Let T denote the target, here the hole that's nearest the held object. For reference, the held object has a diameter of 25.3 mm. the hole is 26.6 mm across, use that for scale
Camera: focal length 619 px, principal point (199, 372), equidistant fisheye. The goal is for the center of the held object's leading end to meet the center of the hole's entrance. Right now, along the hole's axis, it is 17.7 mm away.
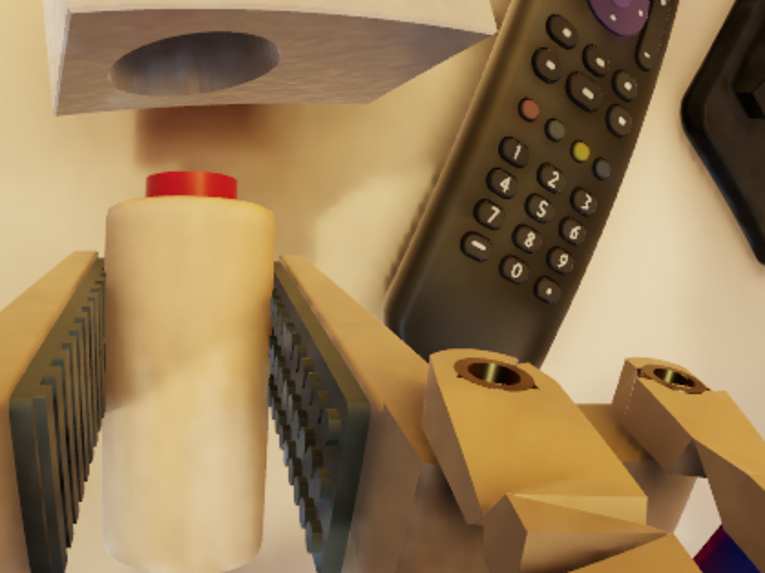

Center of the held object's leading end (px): (191, 180)
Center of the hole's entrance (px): (195, 67)
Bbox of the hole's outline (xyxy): [108, 31, 281, 96]
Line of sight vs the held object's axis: 78°
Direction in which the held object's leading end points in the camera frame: [0.03, -0.99, -0.10]
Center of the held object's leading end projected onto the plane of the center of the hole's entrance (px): (176, 73)
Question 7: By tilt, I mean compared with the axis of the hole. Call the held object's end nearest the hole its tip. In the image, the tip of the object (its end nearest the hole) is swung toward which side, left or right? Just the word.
right
